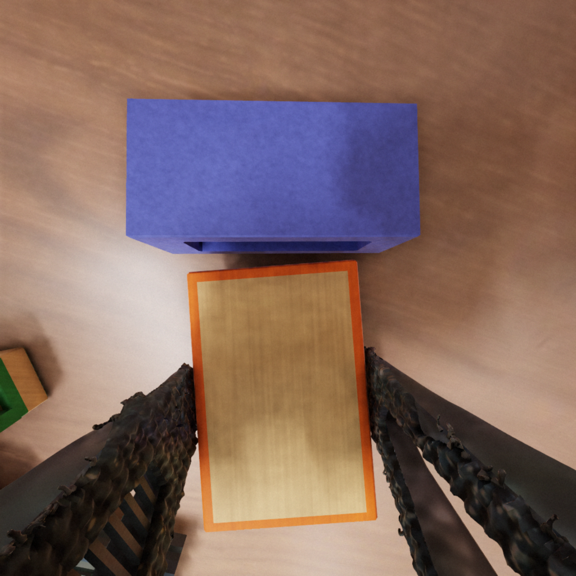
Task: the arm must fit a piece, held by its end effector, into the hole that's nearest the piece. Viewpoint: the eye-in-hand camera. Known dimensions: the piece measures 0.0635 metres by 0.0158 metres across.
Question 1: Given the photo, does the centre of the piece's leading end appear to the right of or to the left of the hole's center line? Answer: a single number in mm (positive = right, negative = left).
-2.4

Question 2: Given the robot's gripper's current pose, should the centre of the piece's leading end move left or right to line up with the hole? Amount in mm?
Right, 2.4 mm

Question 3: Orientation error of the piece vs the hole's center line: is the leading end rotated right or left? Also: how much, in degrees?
Left, 3.7 degrees

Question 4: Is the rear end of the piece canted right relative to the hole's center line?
Yes

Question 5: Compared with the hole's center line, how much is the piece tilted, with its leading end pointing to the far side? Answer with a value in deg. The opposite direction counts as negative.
-0.5

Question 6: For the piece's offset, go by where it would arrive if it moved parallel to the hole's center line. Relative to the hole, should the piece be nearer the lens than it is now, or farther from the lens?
Nearer

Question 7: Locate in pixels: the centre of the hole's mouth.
(278, 246)

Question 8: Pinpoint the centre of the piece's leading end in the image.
(272, 267)

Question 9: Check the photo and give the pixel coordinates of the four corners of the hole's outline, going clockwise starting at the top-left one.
(181, 241), (373, 241), (356, 250), (199, 251)

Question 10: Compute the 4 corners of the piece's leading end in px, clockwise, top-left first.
(185, 271), (357, 258), (346, 264), (201, 275)

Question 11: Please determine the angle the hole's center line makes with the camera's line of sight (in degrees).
78.3 degrees

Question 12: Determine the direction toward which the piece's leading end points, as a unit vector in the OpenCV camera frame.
[-0.07, -1.00, 0.01]

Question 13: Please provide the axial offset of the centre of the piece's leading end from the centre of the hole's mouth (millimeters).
7.2 mm

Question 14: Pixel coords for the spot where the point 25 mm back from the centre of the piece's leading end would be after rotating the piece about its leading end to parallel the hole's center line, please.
(273, 330)

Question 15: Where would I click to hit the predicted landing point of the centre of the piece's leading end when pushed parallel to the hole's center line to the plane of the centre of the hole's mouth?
(272, 249)
